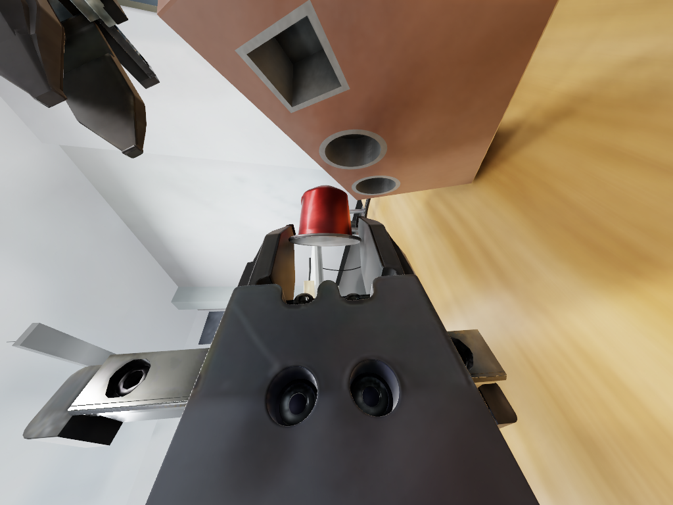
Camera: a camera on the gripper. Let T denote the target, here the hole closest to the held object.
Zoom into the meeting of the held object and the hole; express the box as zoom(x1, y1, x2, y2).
zoom(210, 80, 410, 280)
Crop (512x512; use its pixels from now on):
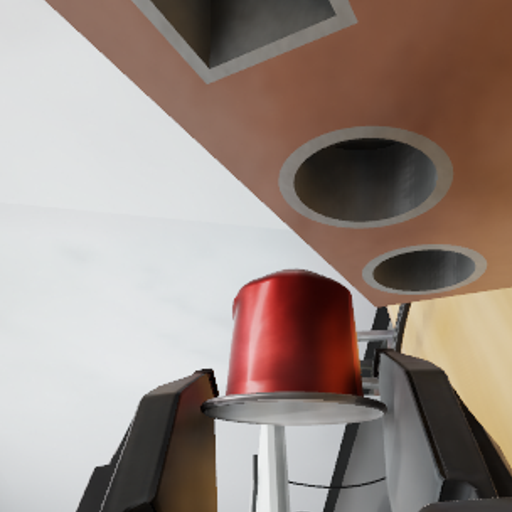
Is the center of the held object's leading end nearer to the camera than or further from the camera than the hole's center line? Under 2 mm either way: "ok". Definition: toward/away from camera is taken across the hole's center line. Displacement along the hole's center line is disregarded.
further
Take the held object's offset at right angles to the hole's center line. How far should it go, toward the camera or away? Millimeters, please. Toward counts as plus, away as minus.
+5 mm
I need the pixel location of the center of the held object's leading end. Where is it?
(295, 279)
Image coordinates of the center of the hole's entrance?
(364, 185)
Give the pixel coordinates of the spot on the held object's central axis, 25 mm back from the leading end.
(294, 400)
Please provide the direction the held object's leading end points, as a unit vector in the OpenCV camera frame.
[0.00, -1.00, 0.08]
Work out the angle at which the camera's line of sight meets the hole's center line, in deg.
58.8°
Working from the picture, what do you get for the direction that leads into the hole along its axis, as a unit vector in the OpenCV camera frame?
[0.01, -1.00, 0.08]
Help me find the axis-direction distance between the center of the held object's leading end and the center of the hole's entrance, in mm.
17 mm
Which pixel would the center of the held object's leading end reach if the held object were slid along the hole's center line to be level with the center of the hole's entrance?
(296, 198)
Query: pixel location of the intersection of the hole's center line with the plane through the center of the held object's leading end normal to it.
(364, 270)
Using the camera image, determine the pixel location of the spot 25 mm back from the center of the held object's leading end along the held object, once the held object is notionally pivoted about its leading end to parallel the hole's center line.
(293, 400)
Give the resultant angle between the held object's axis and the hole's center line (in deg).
0.4°
